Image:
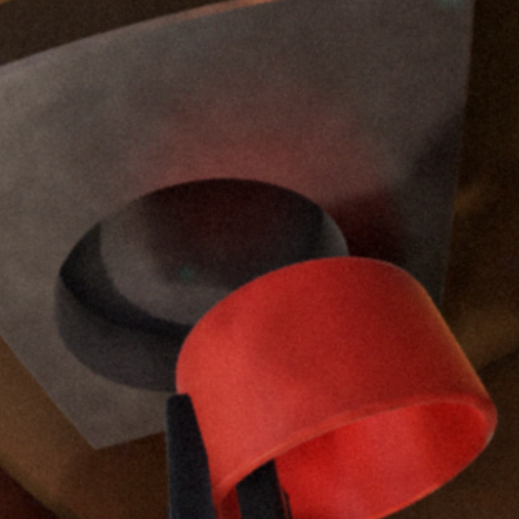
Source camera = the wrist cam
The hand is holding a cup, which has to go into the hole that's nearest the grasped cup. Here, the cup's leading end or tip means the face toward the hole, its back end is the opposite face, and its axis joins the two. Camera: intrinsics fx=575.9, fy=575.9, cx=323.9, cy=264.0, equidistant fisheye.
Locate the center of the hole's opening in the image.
(206, 304)

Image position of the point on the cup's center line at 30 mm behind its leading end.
(356, 479)

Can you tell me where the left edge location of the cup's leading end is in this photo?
(183, 383)

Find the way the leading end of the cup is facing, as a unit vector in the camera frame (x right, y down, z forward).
[-0.32, -0.69, 0.65]

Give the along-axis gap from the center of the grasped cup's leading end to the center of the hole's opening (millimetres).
7.5 mm

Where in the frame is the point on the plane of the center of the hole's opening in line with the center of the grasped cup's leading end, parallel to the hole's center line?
(292, 316)

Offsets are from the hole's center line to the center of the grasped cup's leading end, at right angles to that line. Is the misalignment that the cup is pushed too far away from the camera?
Yes

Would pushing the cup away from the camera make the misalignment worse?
Yes

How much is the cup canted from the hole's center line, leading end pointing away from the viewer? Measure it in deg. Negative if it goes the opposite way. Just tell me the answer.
0

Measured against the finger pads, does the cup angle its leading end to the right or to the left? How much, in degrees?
left, 7 degrees
